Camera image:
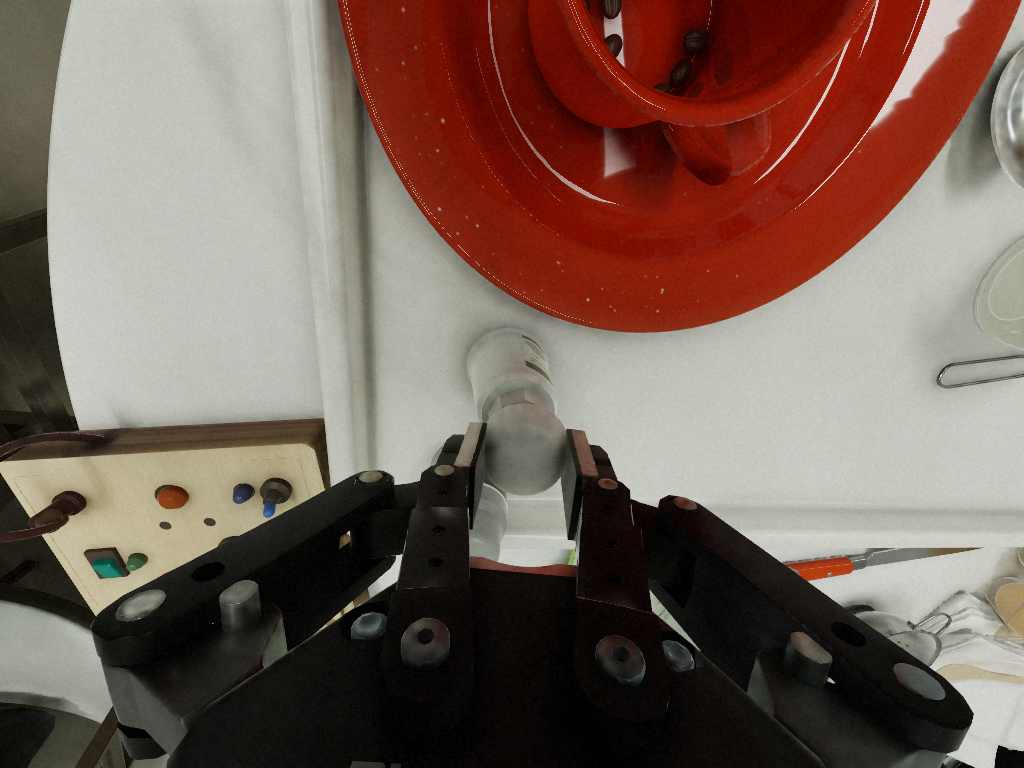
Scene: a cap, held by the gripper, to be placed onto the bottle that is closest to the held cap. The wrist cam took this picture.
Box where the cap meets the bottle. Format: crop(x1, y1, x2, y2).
crop(470, 360, 610, 500)
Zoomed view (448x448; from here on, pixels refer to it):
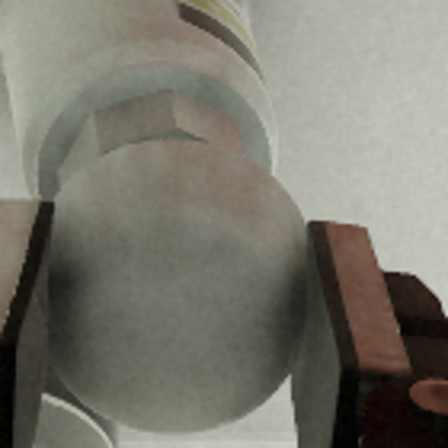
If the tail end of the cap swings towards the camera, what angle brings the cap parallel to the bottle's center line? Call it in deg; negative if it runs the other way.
-3.4
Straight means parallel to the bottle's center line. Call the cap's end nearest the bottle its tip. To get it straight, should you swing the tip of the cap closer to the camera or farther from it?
closer
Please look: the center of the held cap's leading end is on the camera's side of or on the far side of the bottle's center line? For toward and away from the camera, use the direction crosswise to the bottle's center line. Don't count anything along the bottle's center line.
Camera's side
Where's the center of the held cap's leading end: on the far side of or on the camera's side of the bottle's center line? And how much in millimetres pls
4 mm to the camera's side
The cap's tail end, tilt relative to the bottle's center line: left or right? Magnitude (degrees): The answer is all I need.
8.0° left
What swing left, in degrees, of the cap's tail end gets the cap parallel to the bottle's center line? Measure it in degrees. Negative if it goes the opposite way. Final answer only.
-8.0
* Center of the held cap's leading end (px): [173, 261]
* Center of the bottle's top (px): [165, 219]
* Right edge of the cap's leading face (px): [310, 241]
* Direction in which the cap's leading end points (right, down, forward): [0.05, -0.41, 0.91]
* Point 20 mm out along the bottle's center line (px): [185, 310]
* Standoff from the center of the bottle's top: 15 mm
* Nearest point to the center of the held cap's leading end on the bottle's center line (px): [180, 286]
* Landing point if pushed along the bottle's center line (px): [159, 195]
